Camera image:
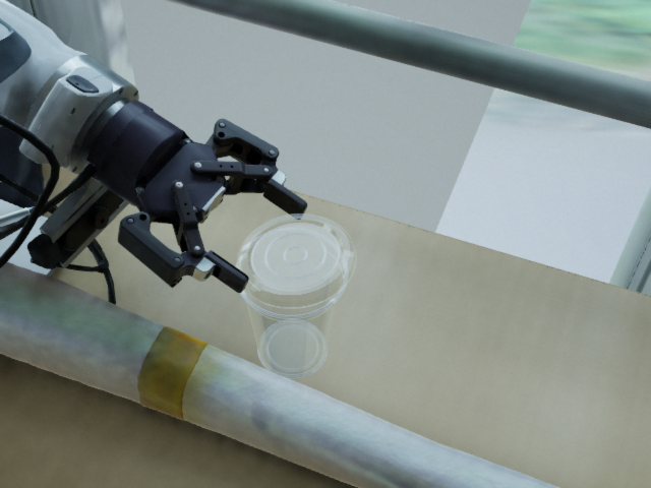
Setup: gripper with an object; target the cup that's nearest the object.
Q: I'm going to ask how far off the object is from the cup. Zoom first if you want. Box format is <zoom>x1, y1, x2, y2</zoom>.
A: <zoom>170, 180, 410, 420</zoom>
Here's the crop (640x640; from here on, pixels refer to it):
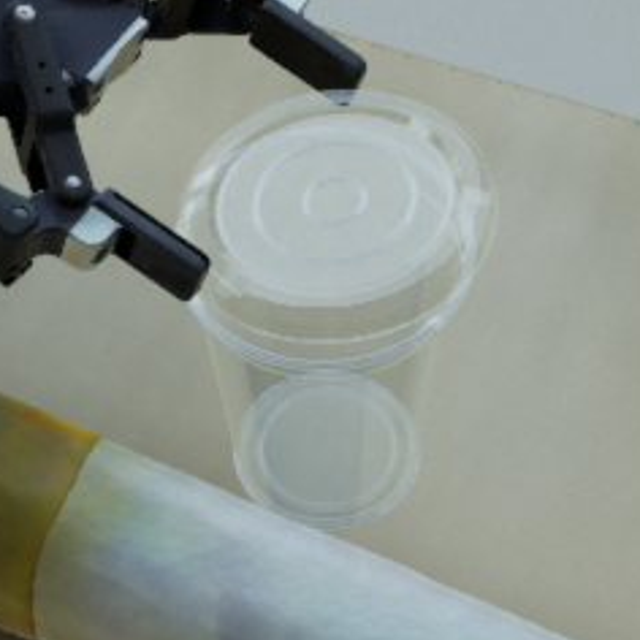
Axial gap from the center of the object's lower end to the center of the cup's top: 13.7 mm
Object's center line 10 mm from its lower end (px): [334, 196]
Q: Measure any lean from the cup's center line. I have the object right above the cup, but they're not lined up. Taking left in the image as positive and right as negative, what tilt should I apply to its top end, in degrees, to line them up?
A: -6°
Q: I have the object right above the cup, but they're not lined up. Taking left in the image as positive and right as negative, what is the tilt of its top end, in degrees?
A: 6°
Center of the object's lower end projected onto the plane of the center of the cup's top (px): [338, 246]
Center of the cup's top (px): [324, 241]
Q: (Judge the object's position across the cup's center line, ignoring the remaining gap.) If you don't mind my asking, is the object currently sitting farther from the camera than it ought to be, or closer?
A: closer
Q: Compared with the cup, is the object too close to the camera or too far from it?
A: Too close
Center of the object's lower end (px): [337, 218]
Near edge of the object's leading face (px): [338, 343]
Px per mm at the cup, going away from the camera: 2.6
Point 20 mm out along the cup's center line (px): [323, 201]
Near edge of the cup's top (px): [325, 367]
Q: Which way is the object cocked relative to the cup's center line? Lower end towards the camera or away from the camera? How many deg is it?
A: Towards, 4°
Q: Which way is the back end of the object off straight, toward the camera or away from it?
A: Away from the camera, by 4°.
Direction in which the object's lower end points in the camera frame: [0.09, 0.68, 0.73]
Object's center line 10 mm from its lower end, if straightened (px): [337, 197]
